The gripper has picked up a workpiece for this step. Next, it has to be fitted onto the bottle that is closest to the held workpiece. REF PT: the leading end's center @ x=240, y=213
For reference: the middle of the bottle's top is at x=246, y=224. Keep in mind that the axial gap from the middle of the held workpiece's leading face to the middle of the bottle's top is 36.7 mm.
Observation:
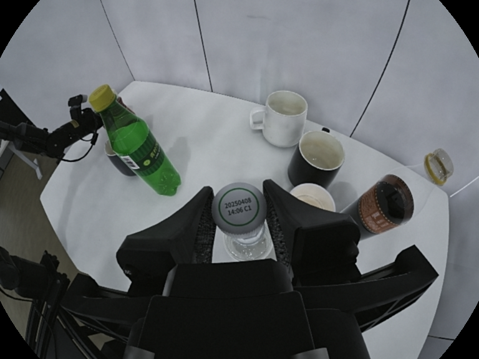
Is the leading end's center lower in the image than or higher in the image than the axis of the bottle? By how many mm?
lower, 2.4 mm

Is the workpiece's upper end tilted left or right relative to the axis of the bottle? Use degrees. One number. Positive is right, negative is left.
0

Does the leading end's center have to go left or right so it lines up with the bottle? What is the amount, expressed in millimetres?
right, 2.8 mm

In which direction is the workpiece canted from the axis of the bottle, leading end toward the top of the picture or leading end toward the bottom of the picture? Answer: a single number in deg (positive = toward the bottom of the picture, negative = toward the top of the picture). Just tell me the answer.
0

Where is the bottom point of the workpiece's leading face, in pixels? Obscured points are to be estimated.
x=240, y=239

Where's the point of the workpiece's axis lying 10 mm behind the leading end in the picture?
x=239, y=208

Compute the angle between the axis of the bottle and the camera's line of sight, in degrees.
14°

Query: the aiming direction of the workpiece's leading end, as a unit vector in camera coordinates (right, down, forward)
[0.07, 0.46, 0.89]

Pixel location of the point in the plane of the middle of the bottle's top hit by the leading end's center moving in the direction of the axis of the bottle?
x=243, y=227

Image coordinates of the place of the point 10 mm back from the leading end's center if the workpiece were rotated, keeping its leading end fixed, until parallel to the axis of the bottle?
x=239, y=208
